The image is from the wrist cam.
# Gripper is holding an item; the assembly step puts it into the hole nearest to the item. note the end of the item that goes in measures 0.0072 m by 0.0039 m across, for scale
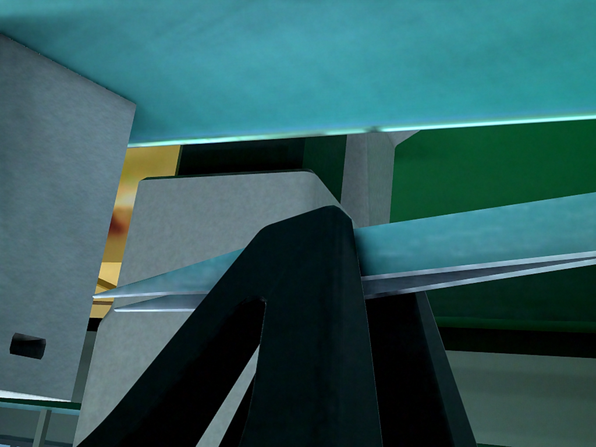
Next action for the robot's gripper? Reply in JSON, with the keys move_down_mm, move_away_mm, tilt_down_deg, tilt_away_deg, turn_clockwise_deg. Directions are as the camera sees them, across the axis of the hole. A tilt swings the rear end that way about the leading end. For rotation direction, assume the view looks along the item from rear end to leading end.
{"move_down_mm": 7.4, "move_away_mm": 0.4, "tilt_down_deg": 1, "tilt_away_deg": 0, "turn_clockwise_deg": -16}

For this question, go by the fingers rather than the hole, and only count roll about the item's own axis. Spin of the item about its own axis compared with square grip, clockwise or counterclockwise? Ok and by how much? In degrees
0°

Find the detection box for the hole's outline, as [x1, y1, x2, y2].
[8, 332, 47, 359]

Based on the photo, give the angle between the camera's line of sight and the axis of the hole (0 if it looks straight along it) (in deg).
25

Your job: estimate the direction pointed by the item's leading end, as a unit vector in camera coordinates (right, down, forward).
[-0.72, 0.16, 0.67]

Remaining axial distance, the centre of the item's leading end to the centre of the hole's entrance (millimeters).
34 mm

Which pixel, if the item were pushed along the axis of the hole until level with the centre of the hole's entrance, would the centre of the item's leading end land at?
[25, 313]

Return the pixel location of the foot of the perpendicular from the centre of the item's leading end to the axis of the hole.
[109, 341]

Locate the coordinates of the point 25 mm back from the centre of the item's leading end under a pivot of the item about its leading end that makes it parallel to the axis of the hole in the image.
[185, 292]
